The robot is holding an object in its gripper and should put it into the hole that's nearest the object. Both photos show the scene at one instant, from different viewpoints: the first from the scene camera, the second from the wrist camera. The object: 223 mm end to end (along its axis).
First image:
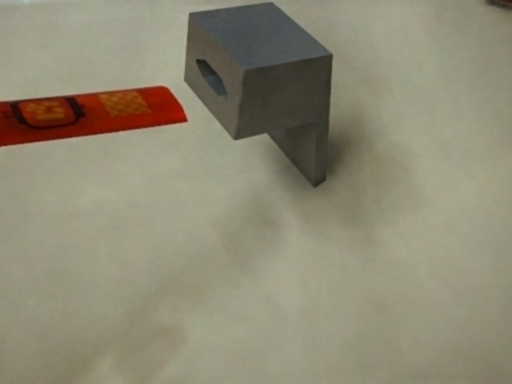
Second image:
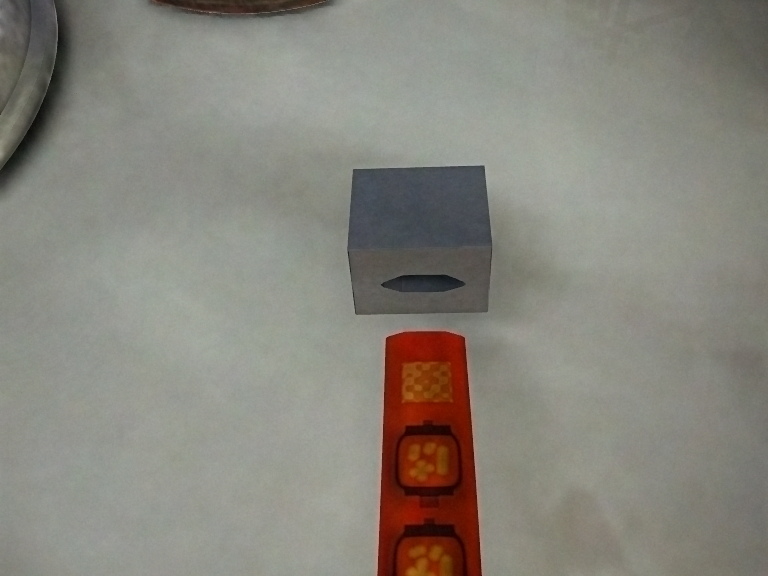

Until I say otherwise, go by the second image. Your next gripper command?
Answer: Tilt the object's back end 5° away from the camera, pivoting on its leading end. Shift the object 7.0 mm toward the camera. Then push it straight in.
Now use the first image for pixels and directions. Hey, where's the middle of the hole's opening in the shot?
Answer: (211, 77)
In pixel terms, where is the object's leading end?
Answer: (174, 102)
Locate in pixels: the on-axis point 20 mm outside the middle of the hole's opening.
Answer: (157, 87)
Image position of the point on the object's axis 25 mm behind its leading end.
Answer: (104, 110)
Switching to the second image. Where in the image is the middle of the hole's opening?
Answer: (423, 283)
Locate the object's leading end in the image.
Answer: (425, 336)
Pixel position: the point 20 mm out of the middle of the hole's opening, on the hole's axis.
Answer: (424, 338)
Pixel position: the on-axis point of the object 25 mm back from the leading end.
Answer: (426, 406)
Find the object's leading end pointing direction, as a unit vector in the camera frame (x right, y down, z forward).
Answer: [0.02, -0.68, 0.73]
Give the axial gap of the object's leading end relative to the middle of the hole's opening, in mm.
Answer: 13.6
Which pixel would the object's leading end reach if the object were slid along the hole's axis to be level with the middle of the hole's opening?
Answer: (424, 299)
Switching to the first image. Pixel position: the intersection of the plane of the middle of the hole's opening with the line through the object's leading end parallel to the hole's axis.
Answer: (210, 95)
